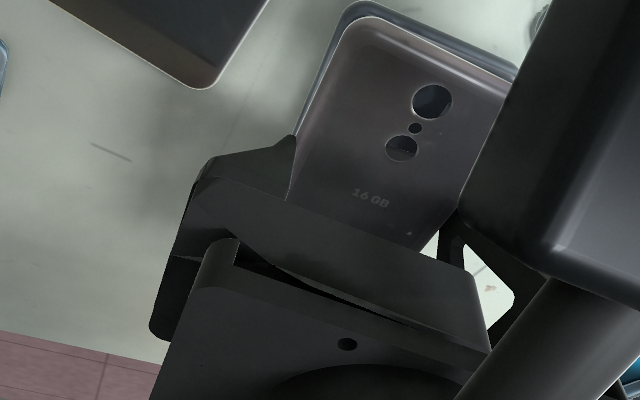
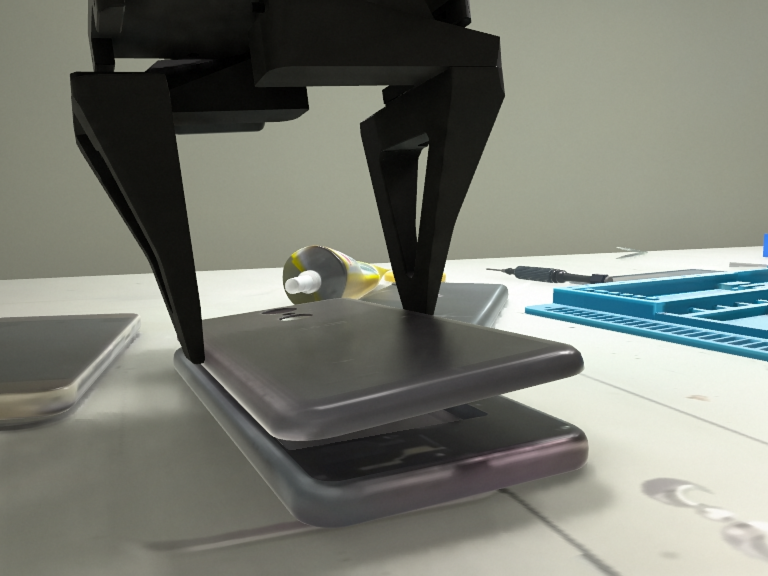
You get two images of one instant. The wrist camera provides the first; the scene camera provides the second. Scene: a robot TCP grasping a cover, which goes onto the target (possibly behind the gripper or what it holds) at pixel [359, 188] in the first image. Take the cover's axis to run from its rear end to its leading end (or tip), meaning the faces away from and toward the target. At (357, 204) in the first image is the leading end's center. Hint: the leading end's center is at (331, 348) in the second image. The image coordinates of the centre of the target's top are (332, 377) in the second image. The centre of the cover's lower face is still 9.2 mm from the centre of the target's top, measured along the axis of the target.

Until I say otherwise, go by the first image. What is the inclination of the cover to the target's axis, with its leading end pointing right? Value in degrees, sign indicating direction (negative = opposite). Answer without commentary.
3

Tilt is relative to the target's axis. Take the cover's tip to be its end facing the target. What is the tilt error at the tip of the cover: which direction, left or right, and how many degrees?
Right, 3°

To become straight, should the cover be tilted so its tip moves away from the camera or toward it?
It should be tilted so its tip moves toward the camera.

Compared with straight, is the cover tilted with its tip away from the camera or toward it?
It's tilted with its tip away from the camera.

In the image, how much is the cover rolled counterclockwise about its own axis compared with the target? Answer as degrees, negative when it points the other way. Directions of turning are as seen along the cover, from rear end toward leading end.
-2

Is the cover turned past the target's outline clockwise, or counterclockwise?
clockwise
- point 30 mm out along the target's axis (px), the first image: (360, 241)
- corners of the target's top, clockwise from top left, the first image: (350, 3), (535, 77), (363, 296), (239, 264)
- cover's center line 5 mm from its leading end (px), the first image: (357, 212)
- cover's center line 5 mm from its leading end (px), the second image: (329, 331)
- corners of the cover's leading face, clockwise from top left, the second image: (173, 336), (350, 306), (604, 368), (285, 450)
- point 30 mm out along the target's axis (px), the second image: (331, 277)
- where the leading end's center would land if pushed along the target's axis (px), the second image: (332, 378)
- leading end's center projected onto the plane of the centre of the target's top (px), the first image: (357, 189)

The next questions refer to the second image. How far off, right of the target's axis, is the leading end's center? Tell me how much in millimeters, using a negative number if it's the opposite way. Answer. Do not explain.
0

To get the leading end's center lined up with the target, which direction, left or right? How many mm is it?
0 mm

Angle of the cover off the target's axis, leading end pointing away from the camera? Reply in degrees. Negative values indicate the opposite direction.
0
